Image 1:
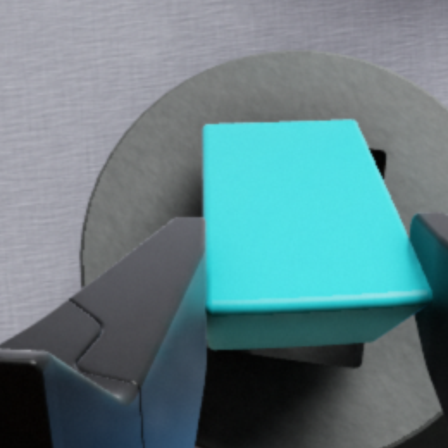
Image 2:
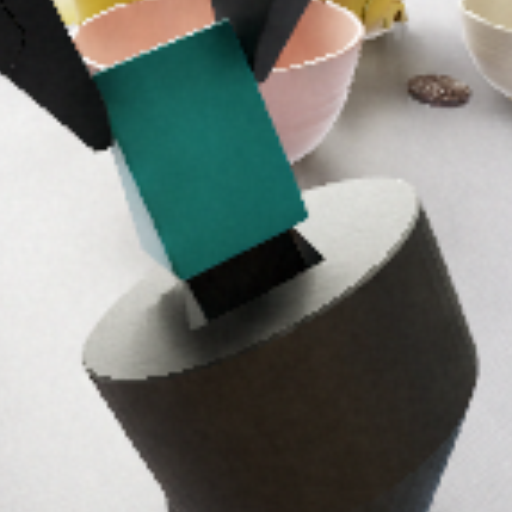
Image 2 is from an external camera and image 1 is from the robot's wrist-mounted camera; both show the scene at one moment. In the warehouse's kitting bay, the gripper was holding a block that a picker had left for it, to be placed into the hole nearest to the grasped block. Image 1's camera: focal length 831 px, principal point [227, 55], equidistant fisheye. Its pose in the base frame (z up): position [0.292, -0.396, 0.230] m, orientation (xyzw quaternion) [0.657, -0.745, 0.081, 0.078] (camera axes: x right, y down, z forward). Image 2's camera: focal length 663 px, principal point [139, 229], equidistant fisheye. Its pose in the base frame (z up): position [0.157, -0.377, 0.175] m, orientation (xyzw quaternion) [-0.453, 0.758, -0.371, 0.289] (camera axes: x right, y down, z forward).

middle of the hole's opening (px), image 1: [297, 246]
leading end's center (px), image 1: [286, 232]
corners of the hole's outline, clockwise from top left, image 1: [238, 132], [387, 150], [361, 369], [199, 345]
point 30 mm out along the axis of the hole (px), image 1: [298, 199]
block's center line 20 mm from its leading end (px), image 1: [296, 197]
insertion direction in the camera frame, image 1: [0.07, 0.45, 0.89]
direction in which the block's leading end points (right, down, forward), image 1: [-0.01, 0.46, 0.89]
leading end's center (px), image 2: [217, 237]
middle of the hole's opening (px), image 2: [243, 266]
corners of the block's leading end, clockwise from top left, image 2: [142, 252], [244, 203], [312, 218], [180, 284]
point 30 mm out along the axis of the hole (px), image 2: [179, 144]
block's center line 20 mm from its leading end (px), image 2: [181, 152]
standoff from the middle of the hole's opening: 8.4 mm
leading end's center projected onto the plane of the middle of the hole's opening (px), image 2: [234, 270]
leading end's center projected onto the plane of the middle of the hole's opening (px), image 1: [286, 243]

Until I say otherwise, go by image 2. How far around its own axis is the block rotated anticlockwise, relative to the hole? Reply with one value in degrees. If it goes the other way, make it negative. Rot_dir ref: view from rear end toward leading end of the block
12

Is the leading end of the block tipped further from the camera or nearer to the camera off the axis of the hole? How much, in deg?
1 deg nearer

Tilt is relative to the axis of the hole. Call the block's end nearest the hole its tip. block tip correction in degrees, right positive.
5

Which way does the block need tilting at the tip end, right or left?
Right

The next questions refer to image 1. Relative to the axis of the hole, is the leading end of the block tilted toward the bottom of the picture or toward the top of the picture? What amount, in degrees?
1 deg down
